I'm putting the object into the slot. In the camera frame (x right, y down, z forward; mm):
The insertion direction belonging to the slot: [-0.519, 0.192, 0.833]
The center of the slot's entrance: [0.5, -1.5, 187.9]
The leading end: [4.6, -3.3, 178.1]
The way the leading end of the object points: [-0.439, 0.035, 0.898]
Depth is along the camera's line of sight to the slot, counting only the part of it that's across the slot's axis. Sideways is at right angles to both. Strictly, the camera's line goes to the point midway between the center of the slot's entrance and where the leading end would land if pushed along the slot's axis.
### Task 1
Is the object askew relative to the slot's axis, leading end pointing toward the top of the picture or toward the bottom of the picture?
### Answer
up
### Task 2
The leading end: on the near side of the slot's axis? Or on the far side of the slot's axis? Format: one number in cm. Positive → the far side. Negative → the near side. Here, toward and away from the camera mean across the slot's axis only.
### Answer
-0.2
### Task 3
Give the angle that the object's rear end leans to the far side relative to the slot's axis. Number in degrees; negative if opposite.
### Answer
-8
